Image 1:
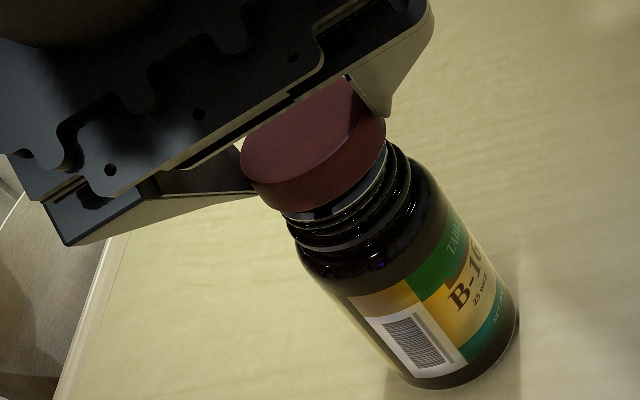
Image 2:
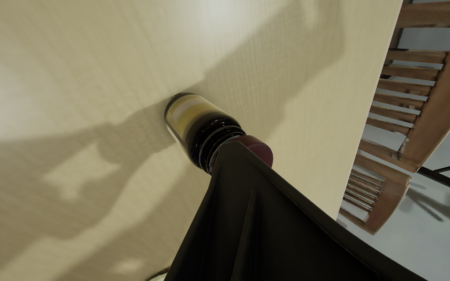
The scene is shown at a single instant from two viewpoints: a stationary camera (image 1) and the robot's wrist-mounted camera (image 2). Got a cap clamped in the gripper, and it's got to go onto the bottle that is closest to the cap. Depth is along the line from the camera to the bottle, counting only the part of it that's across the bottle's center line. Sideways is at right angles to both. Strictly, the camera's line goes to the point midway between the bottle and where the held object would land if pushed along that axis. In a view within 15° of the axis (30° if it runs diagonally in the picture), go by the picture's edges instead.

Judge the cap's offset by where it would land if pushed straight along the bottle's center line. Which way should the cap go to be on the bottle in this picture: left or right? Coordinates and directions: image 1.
left

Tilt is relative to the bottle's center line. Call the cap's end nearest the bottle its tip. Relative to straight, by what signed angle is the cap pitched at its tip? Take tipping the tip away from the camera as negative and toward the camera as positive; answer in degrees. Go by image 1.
+3.0°

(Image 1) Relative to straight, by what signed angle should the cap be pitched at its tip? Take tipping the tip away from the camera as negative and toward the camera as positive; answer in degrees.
-3.0°
